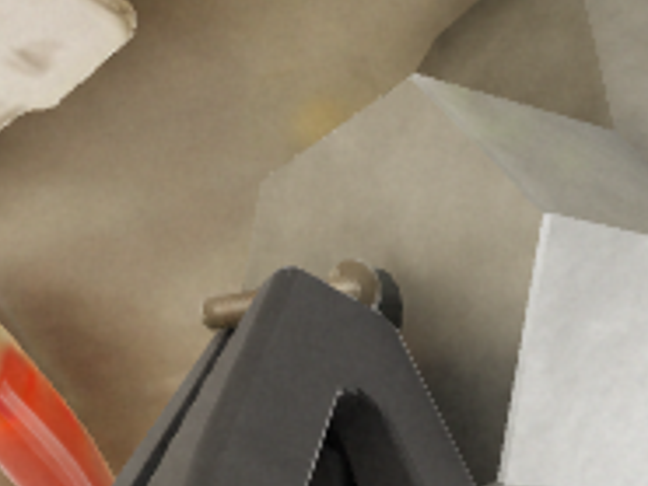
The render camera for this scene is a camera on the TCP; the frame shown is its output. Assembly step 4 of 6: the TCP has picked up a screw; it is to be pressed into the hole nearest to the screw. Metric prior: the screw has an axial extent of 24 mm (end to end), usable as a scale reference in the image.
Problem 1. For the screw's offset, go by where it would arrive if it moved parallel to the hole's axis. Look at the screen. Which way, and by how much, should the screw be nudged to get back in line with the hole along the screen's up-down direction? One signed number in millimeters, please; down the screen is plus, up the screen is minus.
+2.9 mm

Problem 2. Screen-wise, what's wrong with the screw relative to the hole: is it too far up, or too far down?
It's too far up on the screen.

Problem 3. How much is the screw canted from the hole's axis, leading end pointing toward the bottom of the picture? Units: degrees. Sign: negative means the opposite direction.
-11.8

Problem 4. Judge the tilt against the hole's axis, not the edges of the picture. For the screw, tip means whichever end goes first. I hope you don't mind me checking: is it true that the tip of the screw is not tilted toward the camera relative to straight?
Yes

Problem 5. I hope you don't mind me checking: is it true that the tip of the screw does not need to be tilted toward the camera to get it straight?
No
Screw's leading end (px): [361, 288]
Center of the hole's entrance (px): [367, 316]
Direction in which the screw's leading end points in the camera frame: [0.60, -0.08, 0.79]
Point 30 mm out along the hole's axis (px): [131, 280]
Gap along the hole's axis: 1.3 mm
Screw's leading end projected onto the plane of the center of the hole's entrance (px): [371, 289]
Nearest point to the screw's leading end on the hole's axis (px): [358, 315]
